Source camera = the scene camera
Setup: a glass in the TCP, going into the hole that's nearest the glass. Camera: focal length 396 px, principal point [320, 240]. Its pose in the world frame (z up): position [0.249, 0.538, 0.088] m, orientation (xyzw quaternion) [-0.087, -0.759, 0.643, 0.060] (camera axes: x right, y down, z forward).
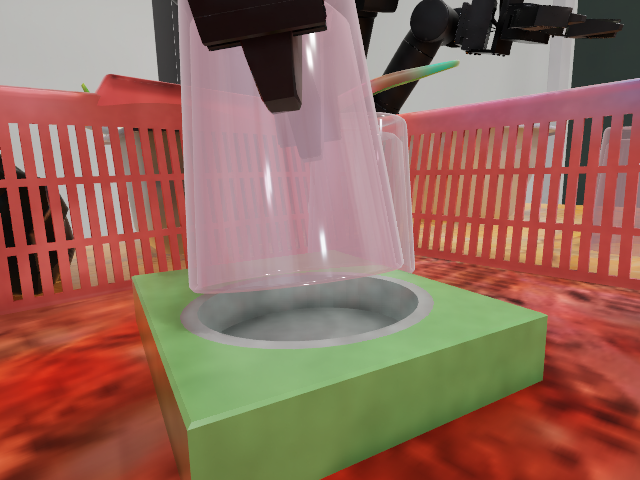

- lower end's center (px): [301, 277]
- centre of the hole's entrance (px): [311, 299]
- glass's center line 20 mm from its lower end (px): [294, 213]
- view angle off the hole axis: 72 degrees
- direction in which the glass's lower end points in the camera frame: [0.11, 0.99, -0.02]
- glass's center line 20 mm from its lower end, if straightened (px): [299, 213]
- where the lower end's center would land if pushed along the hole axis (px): [302, 302]

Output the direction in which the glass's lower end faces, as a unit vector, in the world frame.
[-0.05, 0.20, -0.98]

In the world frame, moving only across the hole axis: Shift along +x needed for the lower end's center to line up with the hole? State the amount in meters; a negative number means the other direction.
-0.0033

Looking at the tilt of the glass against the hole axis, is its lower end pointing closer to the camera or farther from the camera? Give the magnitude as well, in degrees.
11 degrees closer

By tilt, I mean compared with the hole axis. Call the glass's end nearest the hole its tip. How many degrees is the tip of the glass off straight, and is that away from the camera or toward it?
11°, toward the camera

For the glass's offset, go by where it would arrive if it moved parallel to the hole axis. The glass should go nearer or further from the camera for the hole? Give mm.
Further, 2.7 mm.

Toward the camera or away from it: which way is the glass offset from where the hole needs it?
Toward

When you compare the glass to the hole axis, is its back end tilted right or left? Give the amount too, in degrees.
5 degrees left

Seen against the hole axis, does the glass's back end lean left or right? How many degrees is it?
5 degrees left

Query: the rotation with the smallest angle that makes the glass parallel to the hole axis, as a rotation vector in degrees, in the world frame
[-11, -3, 0]

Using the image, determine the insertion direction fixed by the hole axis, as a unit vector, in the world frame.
[0.00, 0.00, -1.00]

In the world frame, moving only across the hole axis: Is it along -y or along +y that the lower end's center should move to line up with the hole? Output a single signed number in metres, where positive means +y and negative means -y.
-0.0022
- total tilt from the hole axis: 12 degrees
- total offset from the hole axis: 0.0039 m
